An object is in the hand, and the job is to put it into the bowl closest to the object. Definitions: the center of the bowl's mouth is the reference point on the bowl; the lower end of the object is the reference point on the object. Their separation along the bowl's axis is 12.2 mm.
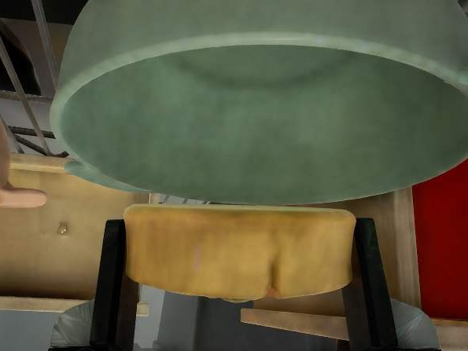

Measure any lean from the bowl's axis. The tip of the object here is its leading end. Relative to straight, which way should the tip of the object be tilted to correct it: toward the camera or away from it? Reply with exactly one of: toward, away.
away

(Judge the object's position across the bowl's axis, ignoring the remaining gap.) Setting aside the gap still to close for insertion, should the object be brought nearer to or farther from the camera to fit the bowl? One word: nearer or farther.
nearer

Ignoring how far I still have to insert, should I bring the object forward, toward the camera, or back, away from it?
I should bring it forward.

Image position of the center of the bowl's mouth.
x=256, y=157

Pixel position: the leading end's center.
x=238, y=206

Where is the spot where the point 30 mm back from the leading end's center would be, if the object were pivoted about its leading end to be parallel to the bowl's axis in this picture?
x=235, y=300

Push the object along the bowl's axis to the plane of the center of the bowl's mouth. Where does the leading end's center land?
x=239, y=171
